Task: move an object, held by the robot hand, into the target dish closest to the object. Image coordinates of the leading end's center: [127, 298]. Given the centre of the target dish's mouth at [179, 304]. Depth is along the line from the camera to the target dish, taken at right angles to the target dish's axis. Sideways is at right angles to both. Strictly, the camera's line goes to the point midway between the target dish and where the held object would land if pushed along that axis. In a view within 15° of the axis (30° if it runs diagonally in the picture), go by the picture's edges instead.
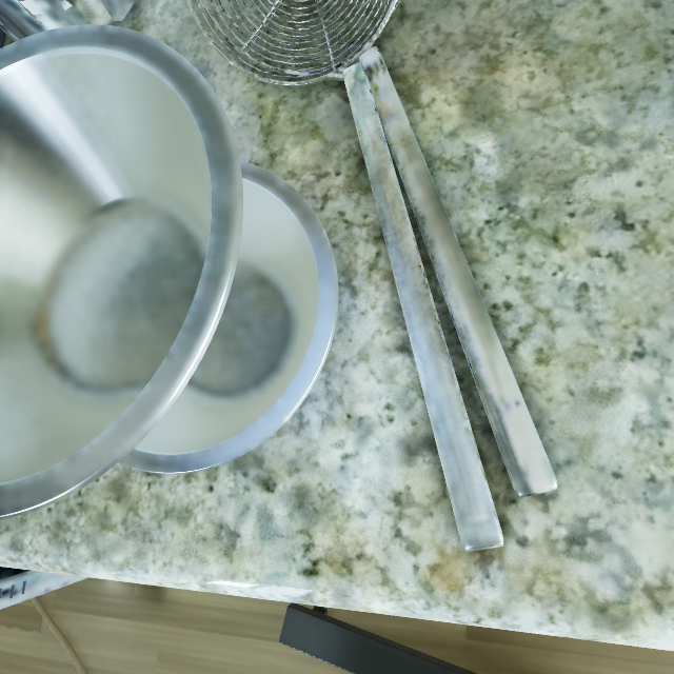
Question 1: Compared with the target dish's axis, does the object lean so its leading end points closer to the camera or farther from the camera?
closer

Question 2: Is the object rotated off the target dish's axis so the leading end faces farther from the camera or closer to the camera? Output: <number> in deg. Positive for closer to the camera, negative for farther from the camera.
+2

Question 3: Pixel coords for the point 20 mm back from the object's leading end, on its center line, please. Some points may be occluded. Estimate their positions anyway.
[85, 280]

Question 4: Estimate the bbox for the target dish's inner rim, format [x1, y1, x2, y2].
[58, 171, 319, 454]

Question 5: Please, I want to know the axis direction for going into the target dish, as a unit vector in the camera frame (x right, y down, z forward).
[0.25, 0.21, 0.94]

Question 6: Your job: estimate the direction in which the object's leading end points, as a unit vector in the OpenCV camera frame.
[0.28, 0.21, 0.94]

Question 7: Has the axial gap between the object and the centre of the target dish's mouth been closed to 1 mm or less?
no

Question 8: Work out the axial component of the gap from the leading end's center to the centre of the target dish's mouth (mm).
32.2

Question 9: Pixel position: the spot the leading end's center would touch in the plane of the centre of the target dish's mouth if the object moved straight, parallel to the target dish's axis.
[177, 319]

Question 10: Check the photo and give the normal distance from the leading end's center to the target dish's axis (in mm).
6.5

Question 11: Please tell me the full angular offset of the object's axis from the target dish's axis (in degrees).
2
